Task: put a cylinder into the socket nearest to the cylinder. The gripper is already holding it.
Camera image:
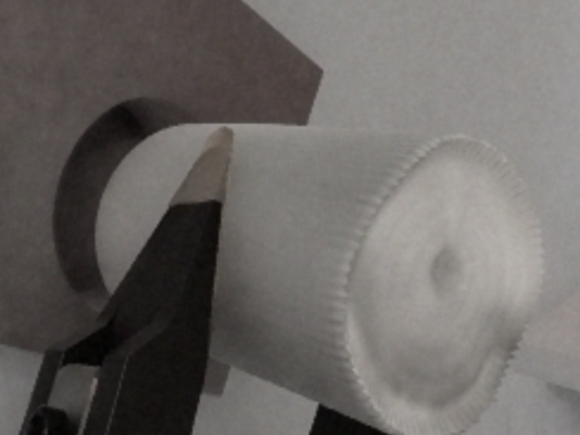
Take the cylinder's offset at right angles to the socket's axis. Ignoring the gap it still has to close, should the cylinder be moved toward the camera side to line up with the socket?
Yes

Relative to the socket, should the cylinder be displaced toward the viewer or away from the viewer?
Toward the viewer

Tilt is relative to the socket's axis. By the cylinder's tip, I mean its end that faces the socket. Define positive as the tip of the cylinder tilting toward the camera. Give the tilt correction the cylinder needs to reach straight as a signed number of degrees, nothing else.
13

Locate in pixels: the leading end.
(182, 226)

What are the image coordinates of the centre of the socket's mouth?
(145, 206)

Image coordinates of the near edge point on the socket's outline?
(55, 186)

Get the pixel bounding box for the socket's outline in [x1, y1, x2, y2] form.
[53, 97, 220, 317]

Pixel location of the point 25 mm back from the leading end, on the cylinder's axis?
(263, 244)

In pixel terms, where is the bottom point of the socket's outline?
(120, 317)

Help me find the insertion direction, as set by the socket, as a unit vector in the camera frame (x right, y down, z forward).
[-0.73, -0.08, 0.68]

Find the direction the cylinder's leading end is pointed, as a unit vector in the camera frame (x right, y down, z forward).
[-0.56, -0.02, 0.83]

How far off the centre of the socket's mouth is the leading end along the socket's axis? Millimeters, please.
5.0 mm

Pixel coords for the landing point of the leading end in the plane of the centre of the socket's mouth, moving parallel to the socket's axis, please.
(164, 222)
